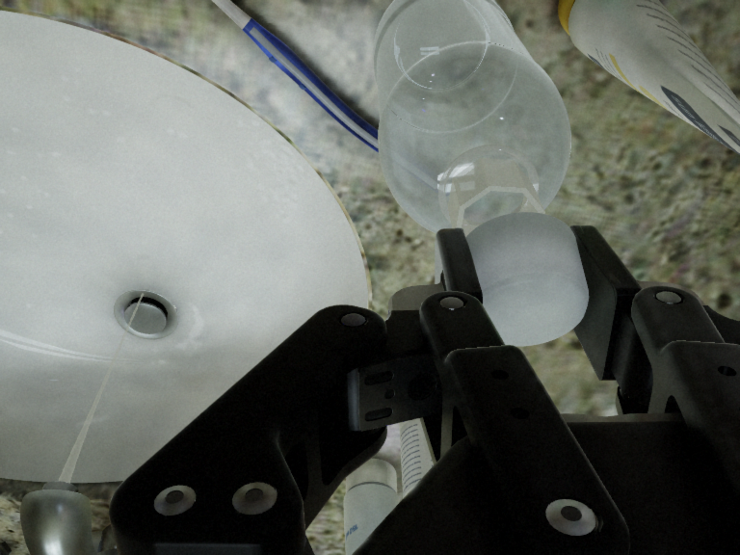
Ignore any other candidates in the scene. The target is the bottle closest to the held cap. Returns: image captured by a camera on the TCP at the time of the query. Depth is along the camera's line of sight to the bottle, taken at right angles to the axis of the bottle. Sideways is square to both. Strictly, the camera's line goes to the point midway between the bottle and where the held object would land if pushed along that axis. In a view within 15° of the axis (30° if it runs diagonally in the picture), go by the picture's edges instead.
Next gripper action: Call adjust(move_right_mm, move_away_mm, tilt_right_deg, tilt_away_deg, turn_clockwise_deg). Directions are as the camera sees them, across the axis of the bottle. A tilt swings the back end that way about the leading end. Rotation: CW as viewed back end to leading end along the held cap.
adjust(-1.8, -2.9, 5, -14, 0)
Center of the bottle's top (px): [499, 225]
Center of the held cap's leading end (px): [516, 253]
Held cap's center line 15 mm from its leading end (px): [525, 301]
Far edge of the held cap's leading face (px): [528, 287]
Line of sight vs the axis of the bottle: 33°
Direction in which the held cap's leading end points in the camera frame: [0.00, -0.77, 0.64]
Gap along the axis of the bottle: 10.0 mm
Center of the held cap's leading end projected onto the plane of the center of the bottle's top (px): [509, 232]
